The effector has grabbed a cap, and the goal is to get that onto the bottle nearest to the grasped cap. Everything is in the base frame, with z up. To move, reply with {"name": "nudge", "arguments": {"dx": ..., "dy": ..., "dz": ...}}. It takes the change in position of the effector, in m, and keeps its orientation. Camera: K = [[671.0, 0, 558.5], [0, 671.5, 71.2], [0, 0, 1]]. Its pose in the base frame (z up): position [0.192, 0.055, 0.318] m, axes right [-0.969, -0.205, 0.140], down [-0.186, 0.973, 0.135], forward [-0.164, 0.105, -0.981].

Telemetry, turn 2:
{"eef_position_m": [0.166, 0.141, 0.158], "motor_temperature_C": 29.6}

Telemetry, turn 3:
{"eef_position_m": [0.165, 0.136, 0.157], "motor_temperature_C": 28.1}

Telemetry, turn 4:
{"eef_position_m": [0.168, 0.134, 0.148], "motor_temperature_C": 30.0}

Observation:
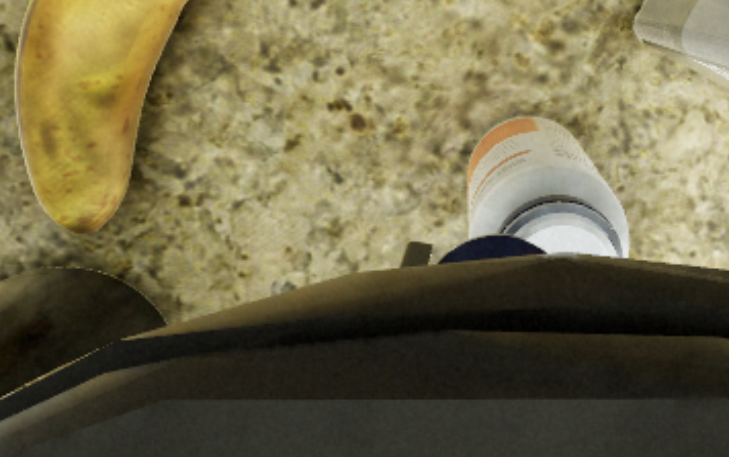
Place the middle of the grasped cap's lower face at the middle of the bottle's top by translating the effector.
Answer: {"name": "nudge", "arguments": {"dx": -0.018, "dy": -0.005, "dz": -0.016}}
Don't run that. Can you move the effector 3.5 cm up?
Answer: {"name": "nudge", "arguments": {"dx": 0.000, "dy": 0.000, "dz": 0.035}}
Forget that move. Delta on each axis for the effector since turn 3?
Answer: [0.003, -0.002, -0.009]
